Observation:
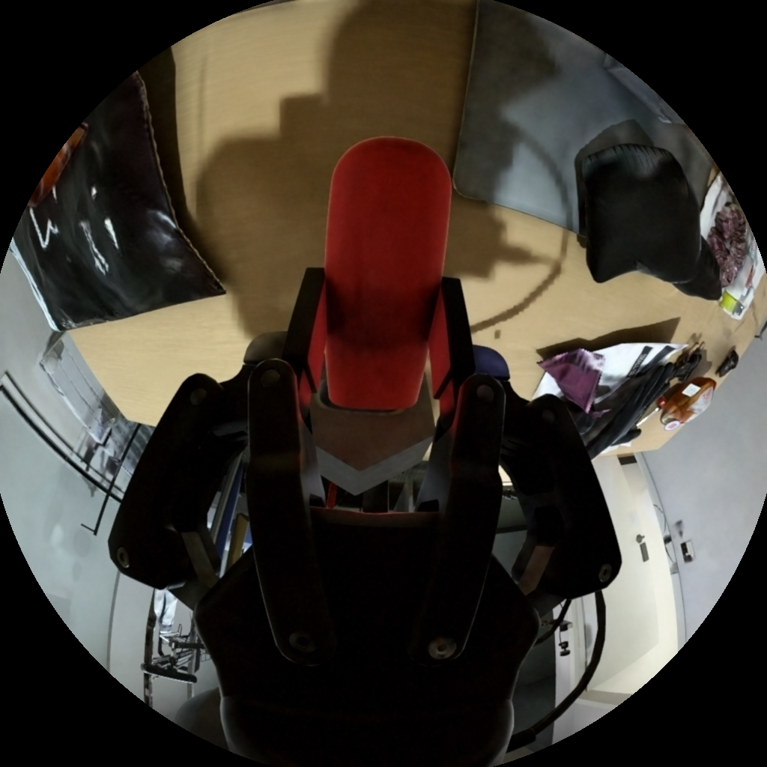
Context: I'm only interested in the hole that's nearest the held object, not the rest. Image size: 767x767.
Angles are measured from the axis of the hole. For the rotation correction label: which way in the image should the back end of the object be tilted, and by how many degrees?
Right, 4.2°
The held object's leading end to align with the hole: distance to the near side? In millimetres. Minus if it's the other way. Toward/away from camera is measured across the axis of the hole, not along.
-16.4
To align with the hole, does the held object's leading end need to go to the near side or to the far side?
far side
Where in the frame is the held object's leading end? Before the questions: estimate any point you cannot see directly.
[373, 393]
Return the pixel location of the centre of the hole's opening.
[361, 394]
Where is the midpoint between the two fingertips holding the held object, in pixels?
[381, 288]
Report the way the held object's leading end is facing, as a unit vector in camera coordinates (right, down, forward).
[-0.08, 0.68, 0.73]
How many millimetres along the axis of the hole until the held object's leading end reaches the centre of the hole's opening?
20.7 mm
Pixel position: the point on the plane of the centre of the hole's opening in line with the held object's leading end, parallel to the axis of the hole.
[368, 418]
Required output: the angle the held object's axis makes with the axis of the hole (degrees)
4.3 deg
